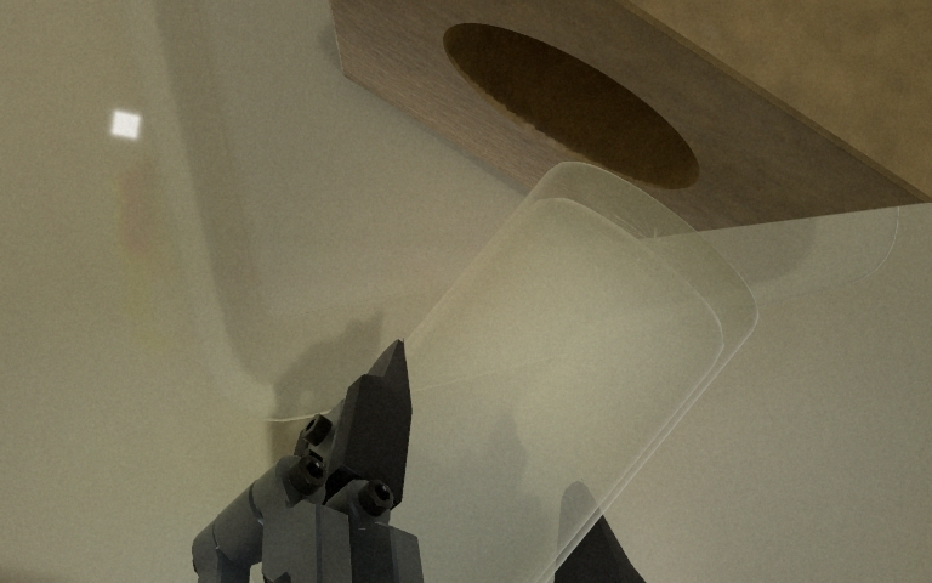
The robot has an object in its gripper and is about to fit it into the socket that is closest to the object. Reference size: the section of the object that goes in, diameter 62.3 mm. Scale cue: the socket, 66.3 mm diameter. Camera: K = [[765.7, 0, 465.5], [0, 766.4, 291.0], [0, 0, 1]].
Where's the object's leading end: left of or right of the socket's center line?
right
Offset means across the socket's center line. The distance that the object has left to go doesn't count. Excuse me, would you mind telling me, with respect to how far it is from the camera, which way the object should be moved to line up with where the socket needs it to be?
Nearer the camera
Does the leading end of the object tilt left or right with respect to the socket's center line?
right
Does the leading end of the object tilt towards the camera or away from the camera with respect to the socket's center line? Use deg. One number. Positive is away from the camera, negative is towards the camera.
1
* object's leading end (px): (657, 238)
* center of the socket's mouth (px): (567, 113)
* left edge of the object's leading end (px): (563, 162)
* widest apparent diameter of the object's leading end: 246 px
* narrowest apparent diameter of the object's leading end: 60 px
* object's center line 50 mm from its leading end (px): (527, 394)
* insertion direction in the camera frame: [0.50, -0.86, 0.03]
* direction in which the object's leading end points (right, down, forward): [0.64, -0.77, 0.03]
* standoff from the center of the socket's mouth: 11.8 mm
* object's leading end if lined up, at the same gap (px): (541, 157)
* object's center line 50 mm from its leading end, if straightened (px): (555, 414)
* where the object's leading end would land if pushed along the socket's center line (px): (680, 196)
